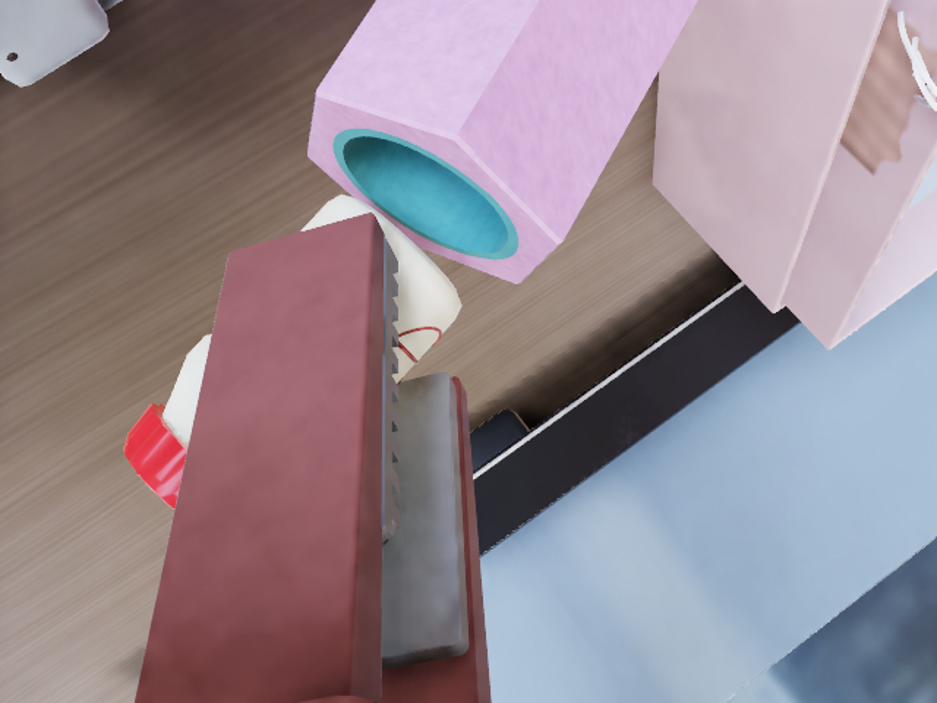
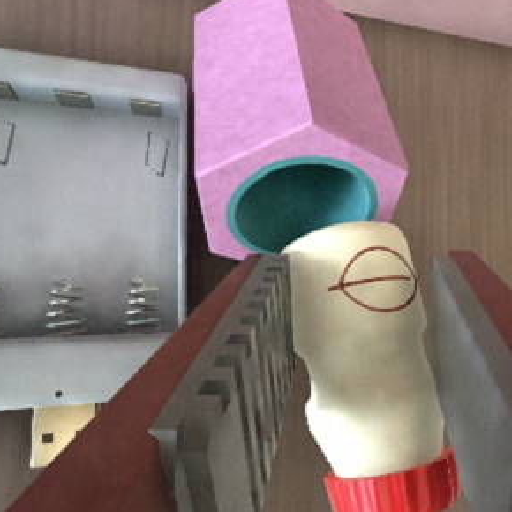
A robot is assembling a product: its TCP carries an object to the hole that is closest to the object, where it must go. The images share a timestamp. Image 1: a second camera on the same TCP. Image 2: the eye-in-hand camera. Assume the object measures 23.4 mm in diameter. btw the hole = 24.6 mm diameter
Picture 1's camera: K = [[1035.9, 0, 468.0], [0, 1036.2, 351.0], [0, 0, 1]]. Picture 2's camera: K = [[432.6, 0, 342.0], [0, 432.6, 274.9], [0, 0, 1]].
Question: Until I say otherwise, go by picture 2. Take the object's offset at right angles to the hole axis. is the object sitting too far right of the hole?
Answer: yes

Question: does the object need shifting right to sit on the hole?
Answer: no

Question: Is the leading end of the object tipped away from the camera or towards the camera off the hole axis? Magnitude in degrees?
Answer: 17° towards

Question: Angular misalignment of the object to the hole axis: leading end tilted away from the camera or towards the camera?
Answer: Towards

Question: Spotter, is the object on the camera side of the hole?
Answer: No

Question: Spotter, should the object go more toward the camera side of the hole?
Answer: Yes
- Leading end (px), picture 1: (406, 246)
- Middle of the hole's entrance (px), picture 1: (424, 197)
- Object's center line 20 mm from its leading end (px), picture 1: (304, 356)
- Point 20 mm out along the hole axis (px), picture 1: (346, 325)
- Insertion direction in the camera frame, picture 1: [0.48, -0.84, 0.26]
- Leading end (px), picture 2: (339, 242)
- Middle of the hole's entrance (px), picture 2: (304, 215)
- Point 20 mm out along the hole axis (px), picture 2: (320, 313)
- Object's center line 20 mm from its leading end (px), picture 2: (364, 351)
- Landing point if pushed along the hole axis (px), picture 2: (335, 221)
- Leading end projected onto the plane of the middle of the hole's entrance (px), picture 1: (423, 217)
